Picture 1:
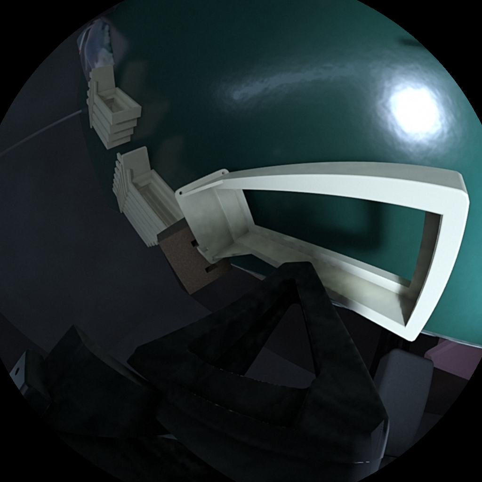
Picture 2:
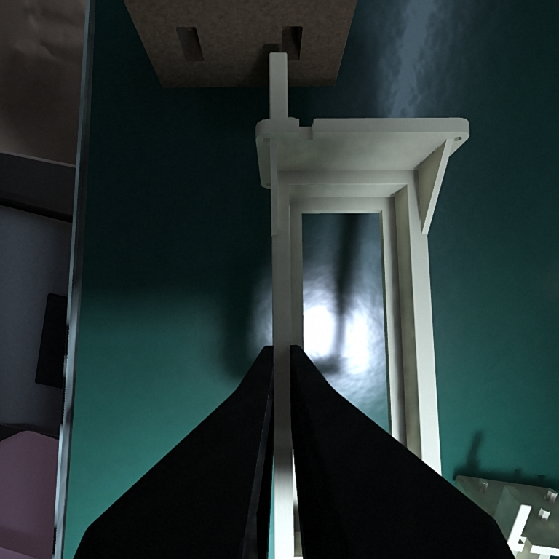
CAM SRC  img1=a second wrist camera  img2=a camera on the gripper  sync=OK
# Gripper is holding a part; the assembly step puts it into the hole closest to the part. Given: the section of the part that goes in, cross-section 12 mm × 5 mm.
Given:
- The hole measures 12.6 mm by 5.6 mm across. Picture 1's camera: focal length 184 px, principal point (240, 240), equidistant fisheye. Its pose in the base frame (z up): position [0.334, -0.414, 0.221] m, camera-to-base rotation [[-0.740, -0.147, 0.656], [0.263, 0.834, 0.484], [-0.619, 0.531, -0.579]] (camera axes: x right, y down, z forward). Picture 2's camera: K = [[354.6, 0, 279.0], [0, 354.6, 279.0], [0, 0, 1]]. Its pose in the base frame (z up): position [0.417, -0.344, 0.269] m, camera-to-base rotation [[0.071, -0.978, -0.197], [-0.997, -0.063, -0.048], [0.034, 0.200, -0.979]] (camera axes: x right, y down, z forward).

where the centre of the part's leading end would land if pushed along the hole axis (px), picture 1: (201, 244)

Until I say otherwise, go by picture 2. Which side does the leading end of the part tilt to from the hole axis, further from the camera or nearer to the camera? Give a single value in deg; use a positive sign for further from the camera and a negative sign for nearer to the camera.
-1

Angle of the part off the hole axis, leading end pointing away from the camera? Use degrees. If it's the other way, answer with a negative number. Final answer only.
-1
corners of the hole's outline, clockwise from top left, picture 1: (190, 241), (203, 234), (205, 240), (193, 247)
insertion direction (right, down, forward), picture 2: [-0.03, -0.99, 0.13]
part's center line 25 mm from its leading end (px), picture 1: (214, 255)
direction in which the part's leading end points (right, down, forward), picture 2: [-0.01, -0.99, 0.12]

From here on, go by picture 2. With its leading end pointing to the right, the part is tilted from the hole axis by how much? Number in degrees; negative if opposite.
1

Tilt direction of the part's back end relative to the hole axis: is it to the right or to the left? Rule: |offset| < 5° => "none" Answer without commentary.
none
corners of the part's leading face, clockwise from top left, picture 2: (269, 51), (287, 51), (286, 80), (270, 80)
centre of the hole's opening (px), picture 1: (198, 241)
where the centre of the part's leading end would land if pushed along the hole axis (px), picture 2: (277, 49)
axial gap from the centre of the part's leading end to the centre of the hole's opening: 5.7 mm

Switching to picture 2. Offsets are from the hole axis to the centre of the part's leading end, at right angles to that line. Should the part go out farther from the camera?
No

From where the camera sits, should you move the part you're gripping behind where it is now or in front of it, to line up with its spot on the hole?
In front
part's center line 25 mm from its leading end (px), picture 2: (278, 146)
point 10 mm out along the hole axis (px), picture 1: (201, 244)
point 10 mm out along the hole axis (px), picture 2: (292, 75)
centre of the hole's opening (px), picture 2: (291, 44)

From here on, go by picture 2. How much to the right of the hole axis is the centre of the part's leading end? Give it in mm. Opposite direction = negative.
-4.2

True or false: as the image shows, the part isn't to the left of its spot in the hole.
False
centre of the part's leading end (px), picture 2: (278, 66)
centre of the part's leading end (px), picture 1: (203, 245)

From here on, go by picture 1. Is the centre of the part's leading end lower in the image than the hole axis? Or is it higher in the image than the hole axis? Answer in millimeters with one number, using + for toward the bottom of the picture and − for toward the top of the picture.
3.1
